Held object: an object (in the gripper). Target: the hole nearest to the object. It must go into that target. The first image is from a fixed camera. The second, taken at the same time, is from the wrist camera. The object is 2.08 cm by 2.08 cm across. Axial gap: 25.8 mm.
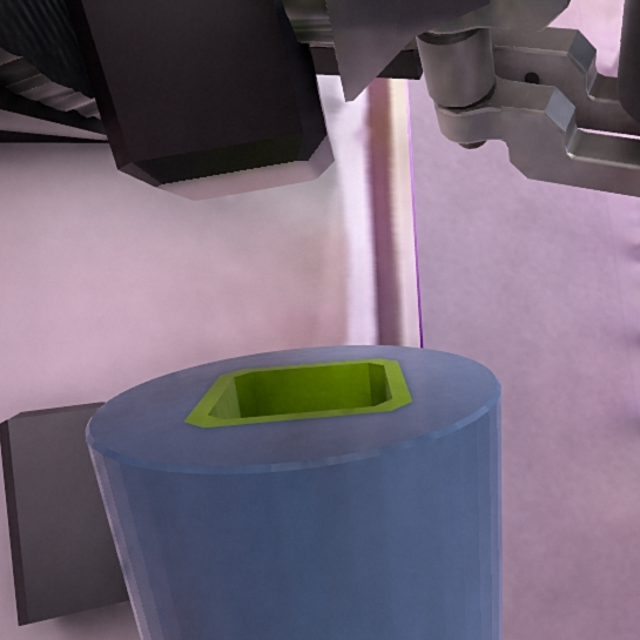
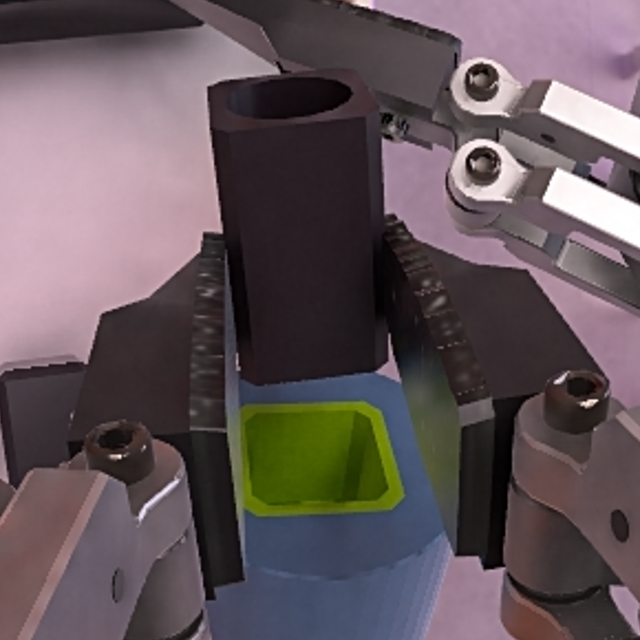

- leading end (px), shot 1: (245, 182)
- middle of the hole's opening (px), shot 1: (306, 387)
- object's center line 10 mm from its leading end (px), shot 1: (219, 85)
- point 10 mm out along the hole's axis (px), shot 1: (297, 313)
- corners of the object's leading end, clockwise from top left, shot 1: (123, 187), (325, 152), (334, 179), (183, 205)
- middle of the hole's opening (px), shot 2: (314, 455)
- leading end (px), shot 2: (309, 349)
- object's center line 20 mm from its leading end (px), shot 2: (299, 227)
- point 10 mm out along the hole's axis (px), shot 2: (319, 410)
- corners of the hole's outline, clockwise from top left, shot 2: (243, 413), (367, 409), (391, 499), (252, 505)
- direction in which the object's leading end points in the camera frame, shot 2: [0.13, 0.91, 0.39]
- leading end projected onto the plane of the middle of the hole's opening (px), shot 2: (296, 473)
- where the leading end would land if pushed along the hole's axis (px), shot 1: (277, 398)
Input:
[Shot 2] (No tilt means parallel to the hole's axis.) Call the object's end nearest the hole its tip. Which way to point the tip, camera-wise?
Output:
Away from the camera.
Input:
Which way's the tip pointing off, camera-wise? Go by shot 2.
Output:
Toward the camera.
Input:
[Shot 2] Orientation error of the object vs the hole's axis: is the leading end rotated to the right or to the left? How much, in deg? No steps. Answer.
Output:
8° right
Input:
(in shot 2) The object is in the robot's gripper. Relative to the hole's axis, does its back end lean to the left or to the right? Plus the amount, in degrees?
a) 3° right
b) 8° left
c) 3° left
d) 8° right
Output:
b
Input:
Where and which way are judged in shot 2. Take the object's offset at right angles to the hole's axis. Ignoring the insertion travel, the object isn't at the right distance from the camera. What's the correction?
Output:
Move it farther from the camera.
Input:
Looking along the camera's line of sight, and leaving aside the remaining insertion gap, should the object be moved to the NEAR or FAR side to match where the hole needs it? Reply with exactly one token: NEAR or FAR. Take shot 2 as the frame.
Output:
FAR
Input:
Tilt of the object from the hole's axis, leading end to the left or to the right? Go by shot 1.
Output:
right
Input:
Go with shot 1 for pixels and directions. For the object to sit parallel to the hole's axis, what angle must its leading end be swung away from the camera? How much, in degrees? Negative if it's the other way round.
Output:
5
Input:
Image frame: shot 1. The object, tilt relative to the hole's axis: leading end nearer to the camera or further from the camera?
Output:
nearer
